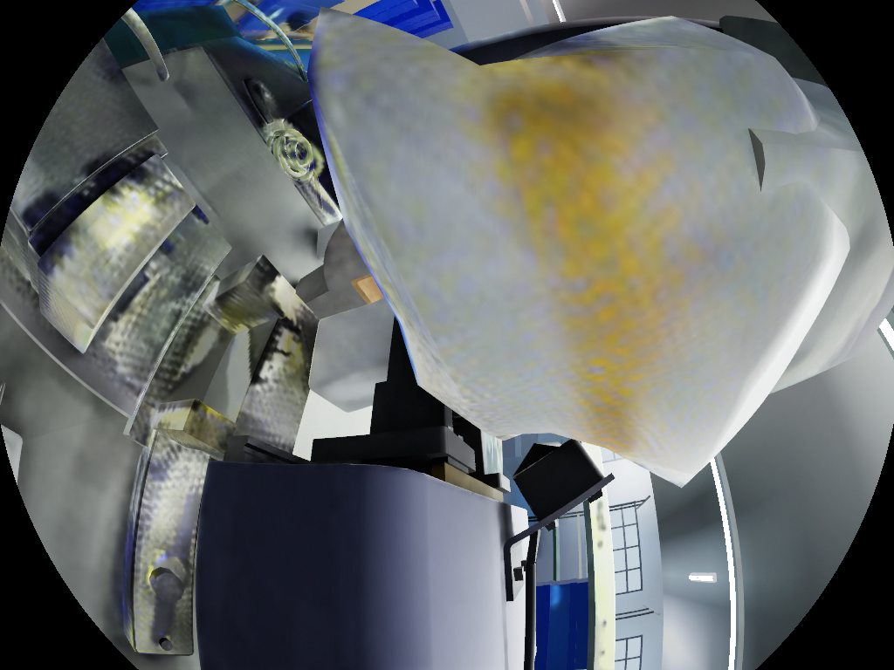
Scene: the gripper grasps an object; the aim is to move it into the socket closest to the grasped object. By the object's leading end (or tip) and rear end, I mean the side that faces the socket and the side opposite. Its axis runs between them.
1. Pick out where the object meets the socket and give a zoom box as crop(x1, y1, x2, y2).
crop(250, 140, 540, 430)
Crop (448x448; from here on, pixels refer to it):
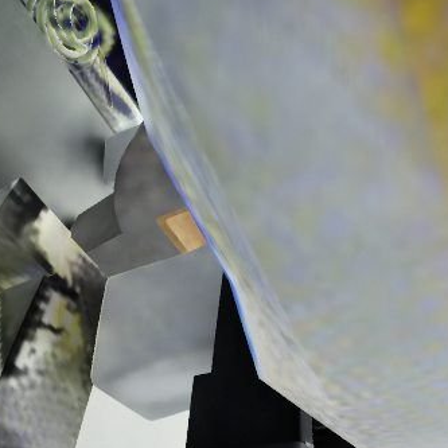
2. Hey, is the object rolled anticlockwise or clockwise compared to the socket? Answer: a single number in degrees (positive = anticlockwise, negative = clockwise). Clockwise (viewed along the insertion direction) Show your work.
Across its leading end, its midline runs from (133, 300) to (299, 243)
Matched to the socket, that would run from (135, 302) to (298, 240)
So it's rolled about 3° clockwise
So: -3
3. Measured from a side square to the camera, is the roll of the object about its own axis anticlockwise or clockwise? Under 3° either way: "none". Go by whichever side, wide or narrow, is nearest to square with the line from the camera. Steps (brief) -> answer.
Across its leading end, its midline runs from (133, 300) to (299, 243)
Square to the camera, that would run from (116, 271) to (304, 276)
So it's rolled about 29° anticlockwise
So: Anticlockwise
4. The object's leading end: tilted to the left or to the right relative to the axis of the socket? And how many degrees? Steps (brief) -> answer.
Leading end at (210, 273)
30 mm back along its center line: (209, 351)
If it were straight, that would be at (193, 350)
The difference has a component of 16.3 px to the right
At about 3.42 px/mm, that's 16.3 / 3.42 = 4.8 mm
Its rear end leans asin(4.8 / 30) = 9° that way, so its leading end points to the left
So: Left, 9°
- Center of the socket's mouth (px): (261, 227)
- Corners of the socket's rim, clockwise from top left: (163, 219), (329, 165), (361, 238), (209, 277)
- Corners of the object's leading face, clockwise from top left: (106, 274), (281, 209), (316, 273), (157, 323)
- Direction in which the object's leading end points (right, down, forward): [-0.10, -0.79, 0.60]
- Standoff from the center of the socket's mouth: 22.6 mm
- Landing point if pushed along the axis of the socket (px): (222, 226)
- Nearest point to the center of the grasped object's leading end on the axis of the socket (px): (253, 275)
